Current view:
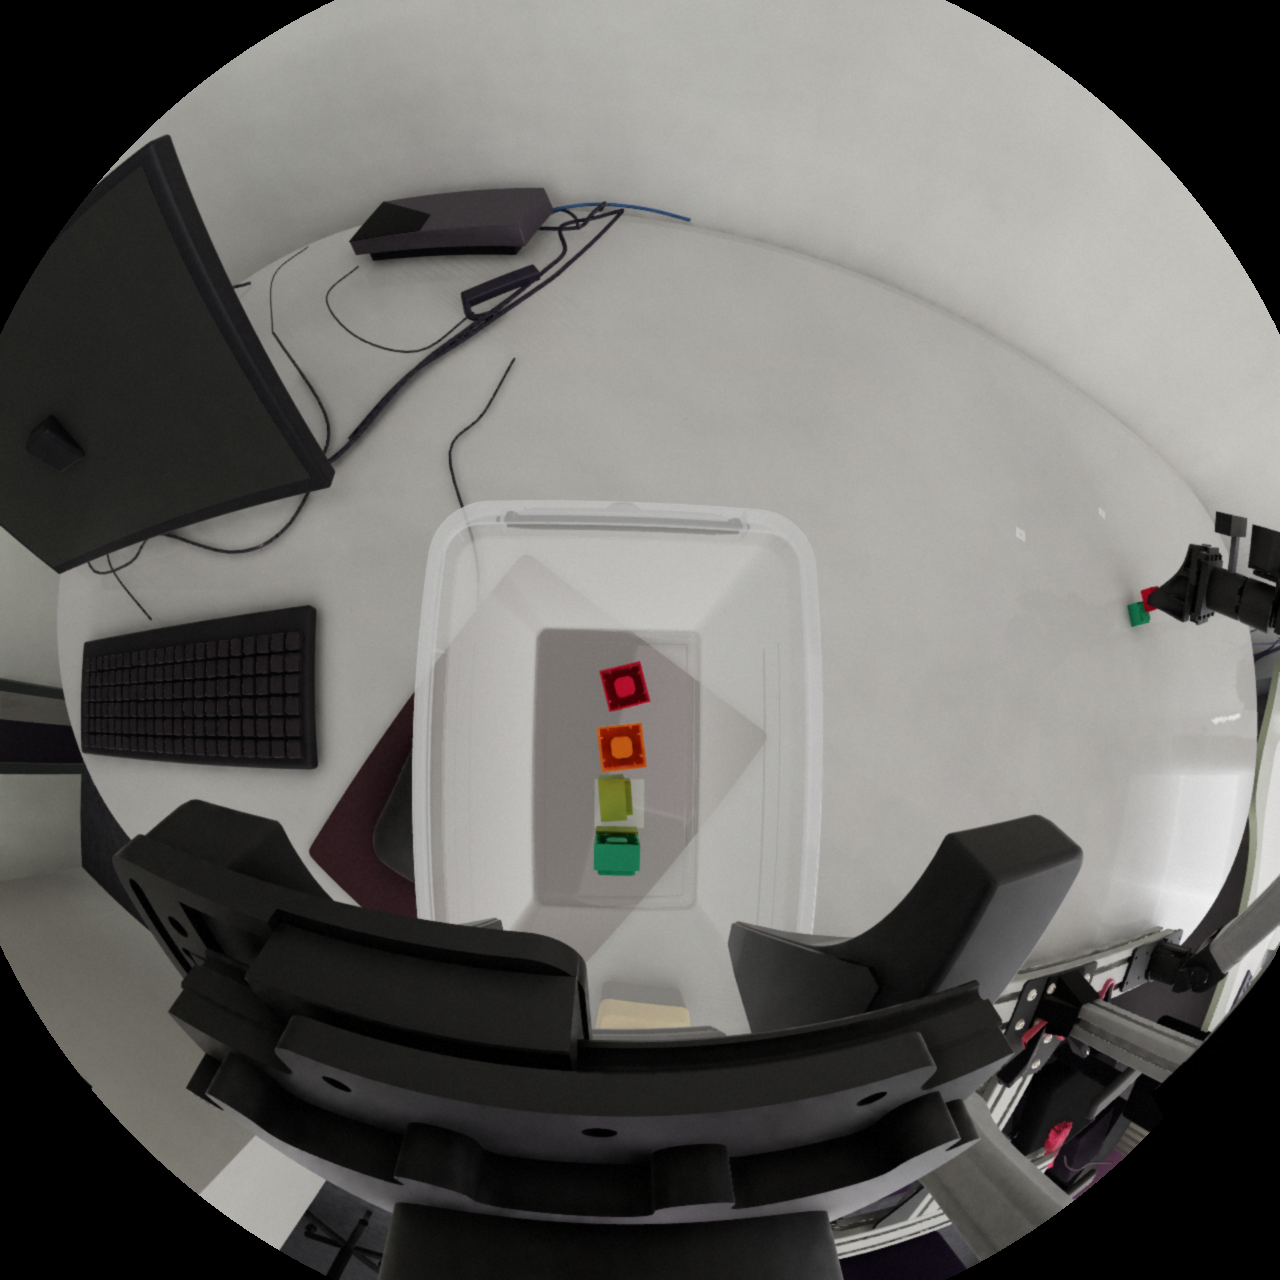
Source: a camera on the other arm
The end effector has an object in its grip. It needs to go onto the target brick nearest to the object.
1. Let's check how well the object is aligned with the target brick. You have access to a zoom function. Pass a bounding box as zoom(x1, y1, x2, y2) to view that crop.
zoom(1090, 550, 1190, 650)
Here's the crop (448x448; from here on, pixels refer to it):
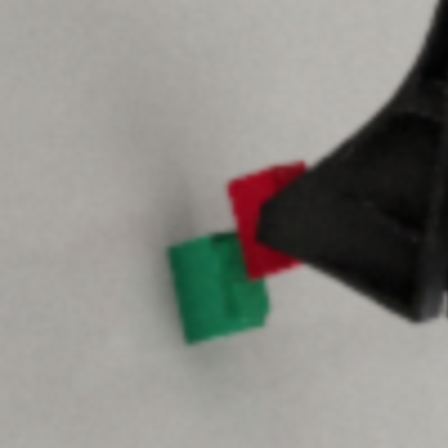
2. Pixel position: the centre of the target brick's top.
[249, 277]
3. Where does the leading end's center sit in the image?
[256, 228]
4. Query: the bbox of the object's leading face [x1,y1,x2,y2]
[225, 176, 285, 281]
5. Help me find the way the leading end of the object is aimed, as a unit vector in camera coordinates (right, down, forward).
[-0.04, 0.19, 0.98]
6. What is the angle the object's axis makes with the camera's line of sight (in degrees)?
63
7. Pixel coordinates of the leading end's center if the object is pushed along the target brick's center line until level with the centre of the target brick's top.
[252, 229]
